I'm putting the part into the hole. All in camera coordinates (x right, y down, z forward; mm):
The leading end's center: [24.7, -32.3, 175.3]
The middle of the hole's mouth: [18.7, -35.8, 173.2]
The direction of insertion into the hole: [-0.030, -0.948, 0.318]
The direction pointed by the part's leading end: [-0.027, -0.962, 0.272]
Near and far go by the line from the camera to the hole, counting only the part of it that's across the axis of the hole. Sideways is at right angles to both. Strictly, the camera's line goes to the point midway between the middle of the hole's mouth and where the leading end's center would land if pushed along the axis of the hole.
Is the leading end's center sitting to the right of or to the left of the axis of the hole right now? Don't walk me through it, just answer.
Right

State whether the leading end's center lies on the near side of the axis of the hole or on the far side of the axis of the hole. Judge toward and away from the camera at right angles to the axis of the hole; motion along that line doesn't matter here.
Far side

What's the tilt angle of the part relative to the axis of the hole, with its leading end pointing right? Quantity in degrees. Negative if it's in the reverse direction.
1

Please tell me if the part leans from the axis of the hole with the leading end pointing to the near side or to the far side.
Near side
